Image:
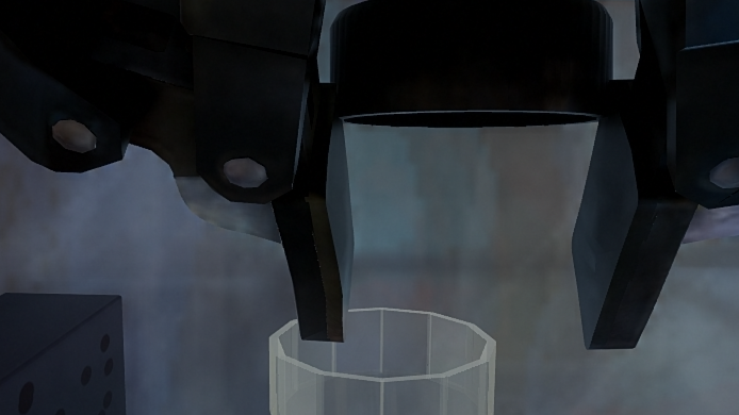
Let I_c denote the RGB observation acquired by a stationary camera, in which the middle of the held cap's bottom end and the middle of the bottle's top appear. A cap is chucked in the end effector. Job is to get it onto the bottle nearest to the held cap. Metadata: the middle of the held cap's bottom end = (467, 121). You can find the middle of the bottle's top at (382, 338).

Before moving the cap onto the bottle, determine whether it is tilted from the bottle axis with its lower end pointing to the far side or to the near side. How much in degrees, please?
near side, 5 degrees
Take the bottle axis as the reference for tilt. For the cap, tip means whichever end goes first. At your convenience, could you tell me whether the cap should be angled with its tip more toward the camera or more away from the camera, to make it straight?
Away
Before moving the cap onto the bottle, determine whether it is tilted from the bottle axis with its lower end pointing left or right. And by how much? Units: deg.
right, 1 degree
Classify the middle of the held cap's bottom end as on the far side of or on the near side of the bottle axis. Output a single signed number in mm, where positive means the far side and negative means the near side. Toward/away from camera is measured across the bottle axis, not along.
0
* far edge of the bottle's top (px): (388, 308)
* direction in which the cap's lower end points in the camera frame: [-0.01, 1.00, 0.04]
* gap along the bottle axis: 34 mm
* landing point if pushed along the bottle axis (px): (460, 342)
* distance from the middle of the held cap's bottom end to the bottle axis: 12 mm
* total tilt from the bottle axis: 5 degrees
